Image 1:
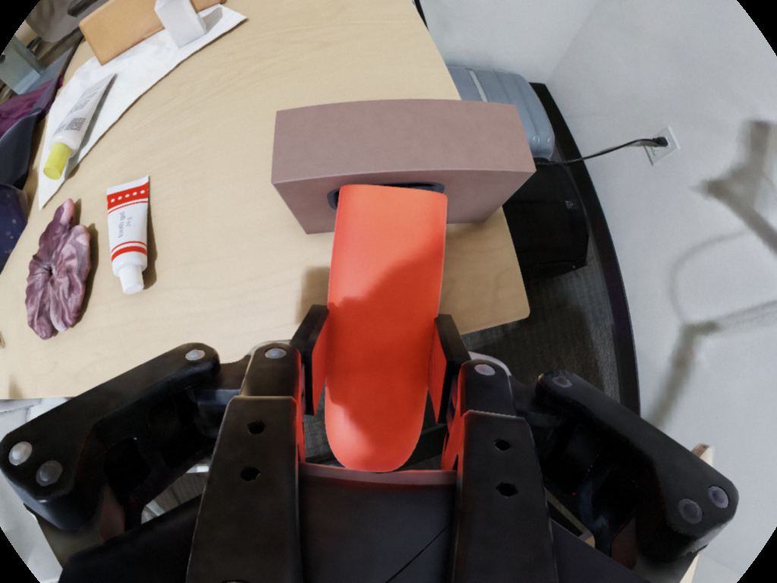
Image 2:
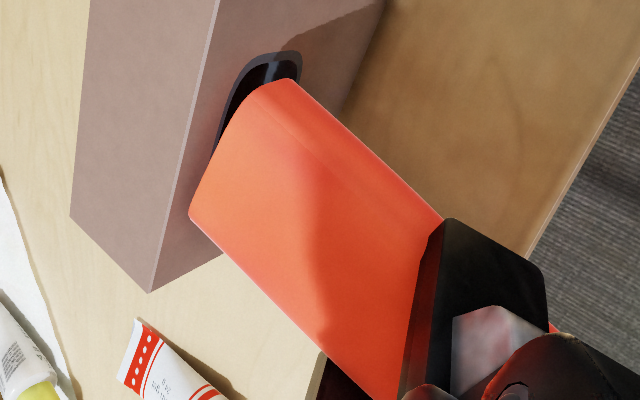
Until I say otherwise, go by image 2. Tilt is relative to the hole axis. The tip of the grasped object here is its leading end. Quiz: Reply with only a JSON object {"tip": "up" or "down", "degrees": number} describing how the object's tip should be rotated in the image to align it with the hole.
{"tip": "down", "degrees": 5}
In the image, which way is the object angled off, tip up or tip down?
Tip up
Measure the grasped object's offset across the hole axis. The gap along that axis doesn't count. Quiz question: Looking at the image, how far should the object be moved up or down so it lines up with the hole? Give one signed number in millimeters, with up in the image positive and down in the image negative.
+3.4 mm
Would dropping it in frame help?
No
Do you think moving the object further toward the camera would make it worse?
Yes
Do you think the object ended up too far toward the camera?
Yes
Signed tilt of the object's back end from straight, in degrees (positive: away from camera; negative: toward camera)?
+10°
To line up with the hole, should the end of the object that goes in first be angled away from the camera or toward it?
away
